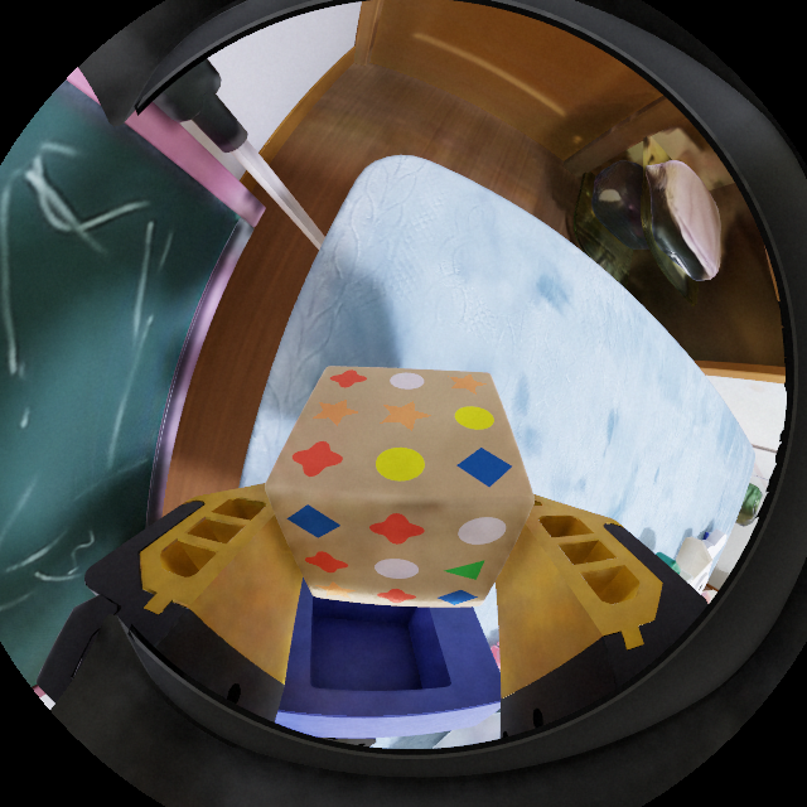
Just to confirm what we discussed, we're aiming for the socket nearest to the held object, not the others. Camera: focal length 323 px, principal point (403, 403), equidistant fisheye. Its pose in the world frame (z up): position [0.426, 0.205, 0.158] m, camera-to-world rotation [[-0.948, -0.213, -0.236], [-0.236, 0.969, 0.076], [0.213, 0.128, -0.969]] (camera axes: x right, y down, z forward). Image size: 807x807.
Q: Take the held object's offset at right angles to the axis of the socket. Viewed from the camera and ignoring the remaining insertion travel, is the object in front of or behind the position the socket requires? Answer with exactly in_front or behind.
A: behind

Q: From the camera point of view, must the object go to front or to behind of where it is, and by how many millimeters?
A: To front, 5.6 mm

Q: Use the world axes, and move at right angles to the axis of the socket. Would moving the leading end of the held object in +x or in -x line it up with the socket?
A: -x

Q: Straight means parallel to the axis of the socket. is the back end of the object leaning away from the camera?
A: no

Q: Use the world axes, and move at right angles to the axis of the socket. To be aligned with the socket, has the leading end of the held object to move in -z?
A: No

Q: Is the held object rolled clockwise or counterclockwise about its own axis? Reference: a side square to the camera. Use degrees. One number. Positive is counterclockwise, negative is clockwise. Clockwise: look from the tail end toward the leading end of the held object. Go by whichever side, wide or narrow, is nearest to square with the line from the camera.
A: -2

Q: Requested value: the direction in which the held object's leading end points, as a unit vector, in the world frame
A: [-0.29, 0.86, -0.42]

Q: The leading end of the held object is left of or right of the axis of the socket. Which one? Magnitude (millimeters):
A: 6.1 mm left

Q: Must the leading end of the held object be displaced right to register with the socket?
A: Yes

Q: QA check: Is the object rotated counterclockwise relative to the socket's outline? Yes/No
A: No

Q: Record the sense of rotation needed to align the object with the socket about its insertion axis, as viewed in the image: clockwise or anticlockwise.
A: anticlockwise

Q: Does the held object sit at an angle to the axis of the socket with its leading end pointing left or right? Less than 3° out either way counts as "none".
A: Right

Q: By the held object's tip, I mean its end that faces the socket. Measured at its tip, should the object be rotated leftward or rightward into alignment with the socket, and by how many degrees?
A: Leftward, 10°
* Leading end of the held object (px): (401, 538)
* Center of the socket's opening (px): (377, 634)
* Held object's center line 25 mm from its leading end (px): (402, 495)
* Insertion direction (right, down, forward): [-0.27, 0.92, 0.27]
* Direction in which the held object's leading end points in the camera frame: [-0.02, 0.84, 0.54]
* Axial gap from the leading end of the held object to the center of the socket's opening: 56.8 mm
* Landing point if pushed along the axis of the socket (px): (368, 621)
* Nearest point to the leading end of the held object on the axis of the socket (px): (413, 553)
